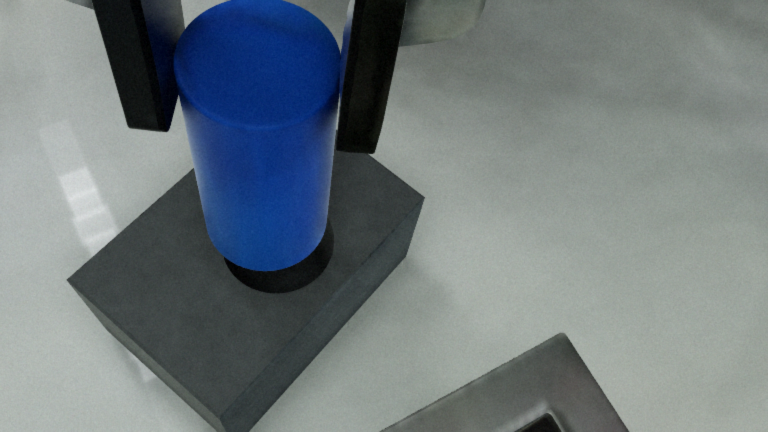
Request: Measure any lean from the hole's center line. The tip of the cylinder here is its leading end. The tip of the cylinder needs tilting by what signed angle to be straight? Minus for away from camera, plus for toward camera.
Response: -2°
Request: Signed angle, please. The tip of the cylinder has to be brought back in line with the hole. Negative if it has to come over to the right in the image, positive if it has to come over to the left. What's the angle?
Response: -2°
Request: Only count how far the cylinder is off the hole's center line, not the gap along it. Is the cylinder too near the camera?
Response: Yes
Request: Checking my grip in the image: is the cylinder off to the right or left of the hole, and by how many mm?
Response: Left, 2.3 mm
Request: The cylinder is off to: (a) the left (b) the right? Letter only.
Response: a
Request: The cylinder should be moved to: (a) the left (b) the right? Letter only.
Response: b
